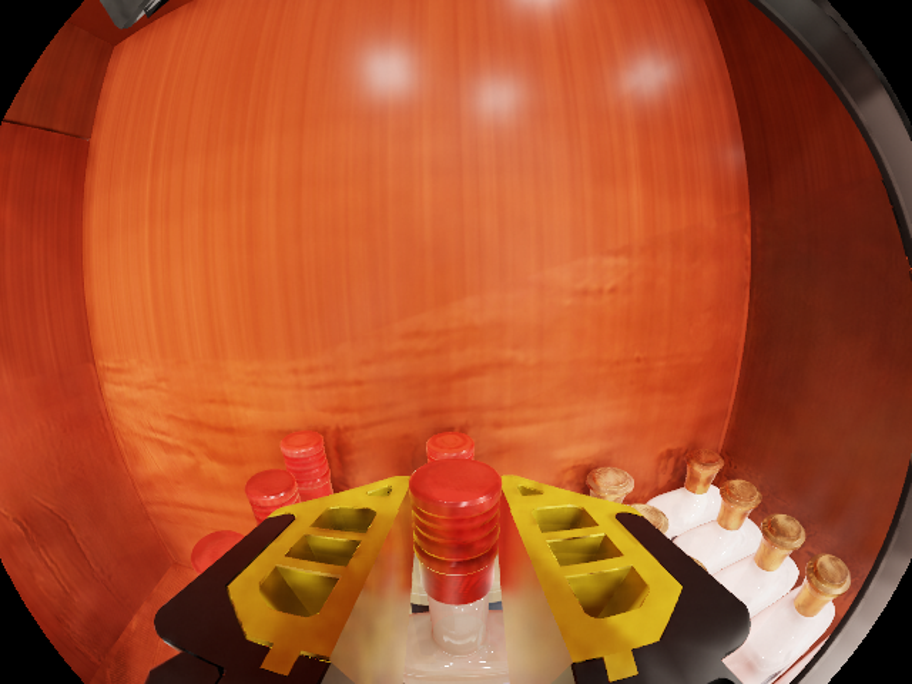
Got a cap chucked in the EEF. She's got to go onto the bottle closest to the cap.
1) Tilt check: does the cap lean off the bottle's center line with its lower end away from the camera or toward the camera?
Toward
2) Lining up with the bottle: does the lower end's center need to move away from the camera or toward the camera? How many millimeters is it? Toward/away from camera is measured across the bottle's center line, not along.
Toward, 0.3 mm
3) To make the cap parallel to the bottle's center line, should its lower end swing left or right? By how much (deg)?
Right, 0.6°
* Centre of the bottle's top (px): (457, 584)
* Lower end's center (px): (457, 580)
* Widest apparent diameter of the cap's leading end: 72 px
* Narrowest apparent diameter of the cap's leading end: 50 px
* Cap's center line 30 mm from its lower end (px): (455, 499)
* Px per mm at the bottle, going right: 3.5
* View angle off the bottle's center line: 37.4°
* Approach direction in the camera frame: [0.02, 0.97, 0.22]
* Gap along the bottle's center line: 1.5 mm
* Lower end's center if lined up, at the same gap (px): (457, 580)
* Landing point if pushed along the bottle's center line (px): (457, 583)
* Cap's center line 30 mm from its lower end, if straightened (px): (454, 505)
